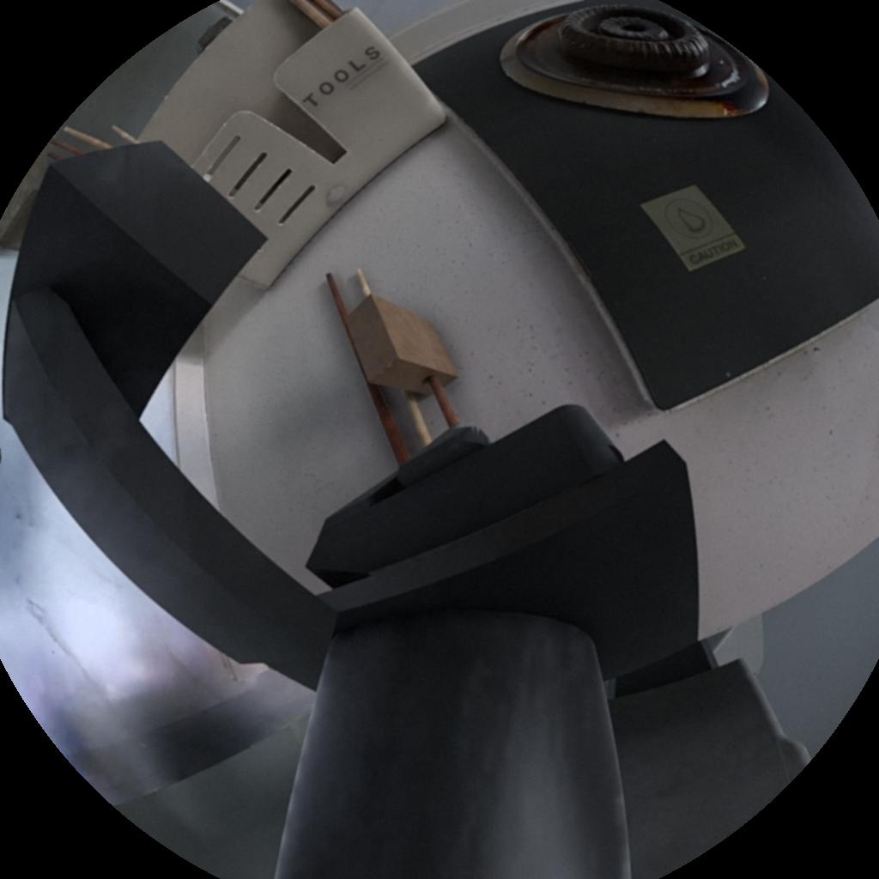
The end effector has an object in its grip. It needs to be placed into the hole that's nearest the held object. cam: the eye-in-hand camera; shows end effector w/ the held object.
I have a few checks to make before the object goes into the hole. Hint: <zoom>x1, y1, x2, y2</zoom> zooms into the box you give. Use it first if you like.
<zoom>380, 350, 480, 450</zoom>
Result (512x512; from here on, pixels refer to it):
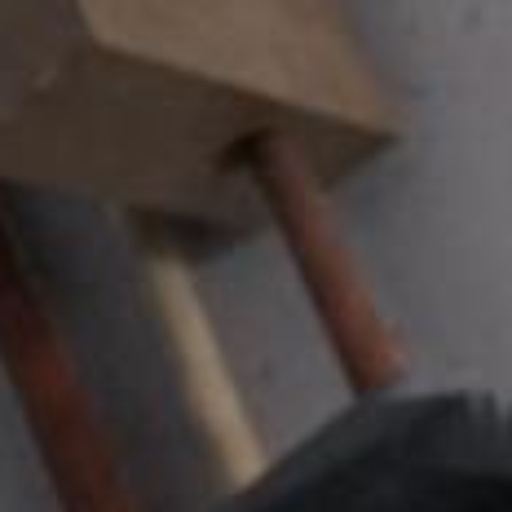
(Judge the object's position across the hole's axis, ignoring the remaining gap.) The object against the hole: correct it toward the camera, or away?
away
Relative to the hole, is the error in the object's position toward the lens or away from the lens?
Toward the lens
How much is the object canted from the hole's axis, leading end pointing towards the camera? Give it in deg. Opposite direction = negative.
0.6
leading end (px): (265, 143)
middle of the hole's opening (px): (247, 152)
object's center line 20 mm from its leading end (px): (354, 332)
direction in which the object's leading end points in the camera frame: [-0.40, -0.89, 0.24]
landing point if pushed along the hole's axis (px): (262, 137)
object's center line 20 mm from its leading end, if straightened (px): (353, 332)
